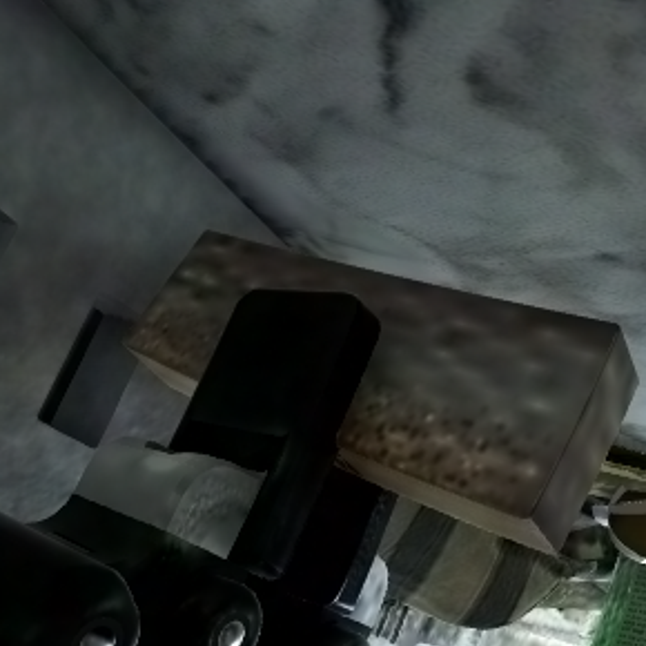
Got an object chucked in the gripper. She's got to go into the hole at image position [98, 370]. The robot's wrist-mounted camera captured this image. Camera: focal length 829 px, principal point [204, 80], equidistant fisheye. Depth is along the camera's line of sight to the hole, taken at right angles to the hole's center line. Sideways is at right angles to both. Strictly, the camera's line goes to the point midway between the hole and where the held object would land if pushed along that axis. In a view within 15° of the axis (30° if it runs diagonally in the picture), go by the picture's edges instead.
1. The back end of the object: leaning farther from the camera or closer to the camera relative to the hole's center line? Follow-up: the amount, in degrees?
closer, 5.6°
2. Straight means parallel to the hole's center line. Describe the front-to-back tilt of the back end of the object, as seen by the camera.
Leaning toward the camera
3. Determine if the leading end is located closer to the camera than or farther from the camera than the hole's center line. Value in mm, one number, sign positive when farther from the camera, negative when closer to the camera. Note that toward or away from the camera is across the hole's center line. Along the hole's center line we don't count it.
5.7
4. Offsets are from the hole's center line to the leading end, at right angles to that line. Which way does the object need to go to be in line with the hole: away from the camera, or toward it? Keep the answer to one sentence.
It needs to go toward the camera.
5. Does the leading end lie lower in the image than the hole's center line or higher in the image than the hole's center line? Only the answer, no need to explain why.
higher
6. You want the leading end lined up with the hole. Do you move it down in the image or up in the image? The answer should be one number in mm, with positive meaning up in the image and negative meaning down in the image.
-14.5
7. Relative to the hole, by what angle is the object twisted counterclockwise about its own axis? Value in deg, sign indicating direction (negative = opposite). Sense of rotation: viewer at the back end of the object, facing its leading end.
-7.5
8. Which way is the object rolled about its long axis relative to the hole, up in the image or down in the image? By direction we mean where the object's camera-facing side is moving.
up
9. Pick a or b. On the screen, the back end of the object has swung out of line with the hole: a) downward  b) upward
a
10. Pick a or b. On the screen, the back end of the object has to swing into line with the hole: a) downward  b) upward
b
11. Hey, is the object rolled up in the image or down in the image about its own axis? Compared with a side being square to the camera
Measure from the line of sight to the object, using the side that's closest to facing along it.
up
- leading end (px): [186, 307]
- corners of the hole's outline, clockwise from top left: [101, 286], [155, 326], [95, 450], [35, 418]
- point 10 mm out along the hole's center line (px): [136, 382]
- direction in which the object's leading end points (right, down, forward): [-0.62, -0.03, 0.78]
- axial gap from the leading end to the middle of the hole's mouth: 11.6 mm
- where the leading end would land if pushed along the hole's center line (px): [140, 298]
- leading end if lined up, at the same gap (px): [142, 384]
